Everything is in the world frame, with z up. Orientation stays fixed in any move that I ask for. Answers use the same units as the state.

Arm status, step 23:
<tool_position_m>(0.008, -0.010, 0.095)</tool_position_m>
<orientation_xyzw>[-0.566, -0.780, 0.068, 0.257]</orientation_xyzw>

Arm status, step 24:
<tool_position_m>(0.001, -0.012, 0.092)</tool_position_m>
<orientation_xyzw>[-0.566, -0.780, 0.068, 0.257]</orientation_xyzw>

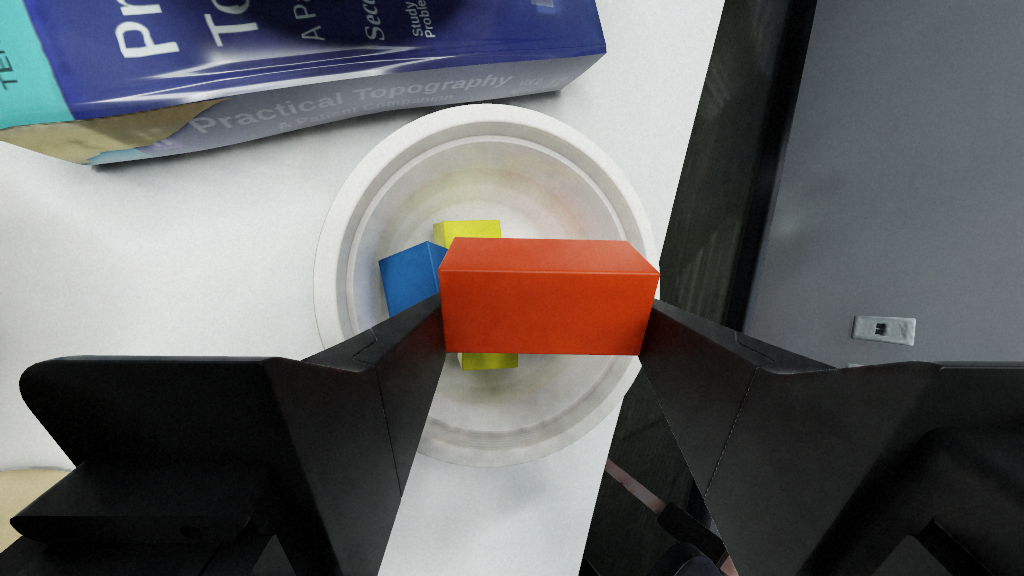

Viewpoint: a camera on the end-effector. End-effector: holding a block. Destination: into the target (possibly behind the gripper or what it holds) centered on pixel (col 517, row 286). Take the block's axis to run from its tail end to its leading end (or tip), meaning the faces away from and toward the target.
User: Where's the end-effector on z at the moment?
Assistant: 0.092 m

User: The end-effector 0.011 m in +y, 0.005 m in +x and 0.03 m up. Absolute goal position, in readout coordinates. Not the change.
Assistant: (0.006, -0.001, 0.122)

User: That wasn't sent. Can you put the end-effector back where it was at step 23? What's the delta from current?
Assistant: (0.007, 0.002, 0.003)

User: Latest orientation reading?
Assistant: [-0.566, -0.780, 0.068, 0.257]
